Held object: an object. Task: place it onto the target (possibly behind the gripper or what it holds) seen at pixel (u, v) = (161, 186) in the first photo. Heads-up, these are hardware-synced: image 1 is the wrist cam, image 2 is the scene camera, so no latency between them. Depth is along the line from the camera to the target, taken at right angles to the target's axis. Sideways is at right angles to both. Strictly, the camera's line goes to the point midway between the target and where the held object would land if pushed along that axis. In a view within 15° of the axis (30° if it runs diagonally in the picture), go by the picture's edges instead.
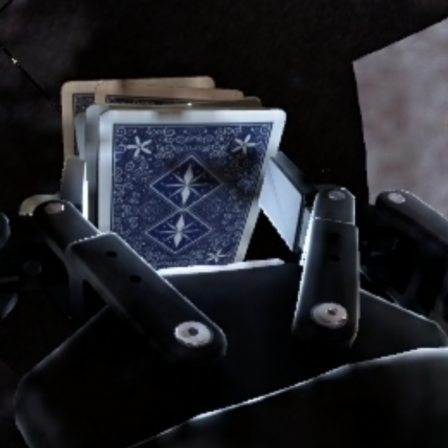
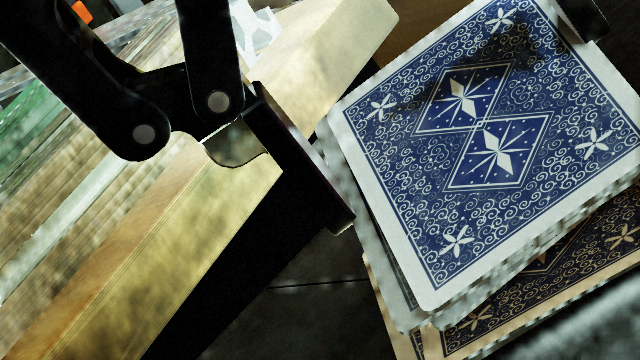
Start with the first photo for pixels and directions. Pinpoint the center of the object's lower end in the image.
(170, 200)

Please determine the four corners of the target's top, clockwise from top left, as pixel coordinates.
(95, 81), (245, 90), (213, 267), (81, 270)

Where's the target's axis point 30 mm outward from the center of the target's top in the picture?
(178, 220)

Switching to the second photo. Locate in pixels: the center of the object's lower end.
(475, 148)

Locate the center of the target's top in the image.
(530, 224)

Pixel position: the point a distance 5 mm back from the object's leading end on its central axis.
(464, 135)

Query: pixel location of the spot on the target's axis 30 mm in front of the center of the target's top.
(466, 121)

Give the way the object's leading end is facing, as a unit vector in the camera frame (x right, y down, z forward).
[0.56, 0.62, 0.55]

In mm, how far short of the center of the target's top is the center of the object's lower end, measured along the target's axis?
21.7 mm

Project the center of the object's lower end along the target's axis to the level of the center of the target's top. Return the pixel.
(521, 222)

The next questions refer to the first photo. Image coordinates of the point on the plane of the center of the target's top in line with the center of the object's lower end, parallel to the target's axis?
(158, 177)

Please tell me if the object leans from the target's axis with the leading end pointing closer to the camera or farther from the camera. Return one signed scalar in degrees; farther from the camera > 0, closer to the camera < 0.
-13

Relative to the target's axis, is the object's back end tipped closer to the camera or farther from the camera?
farther

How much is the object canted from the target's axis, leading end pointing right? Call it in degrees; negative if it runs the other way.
12

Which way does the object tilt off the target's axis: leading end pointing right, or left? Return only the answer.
right

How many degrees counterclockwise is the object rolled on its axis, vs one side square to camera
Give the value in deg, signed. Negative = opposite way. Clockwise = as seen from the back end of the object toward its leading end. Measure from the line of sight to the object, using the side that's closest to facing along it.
-11

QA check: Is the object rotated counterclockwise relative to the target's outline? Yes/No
Yes

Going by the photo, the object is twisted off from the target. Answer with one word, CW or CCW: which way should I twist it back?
CW

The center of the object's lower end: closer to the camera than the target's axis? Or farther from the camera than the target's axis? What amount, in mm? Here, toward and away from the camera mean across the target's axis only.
4.5 mm closer

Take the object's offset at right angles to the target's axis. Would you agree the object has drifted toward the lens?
Yes
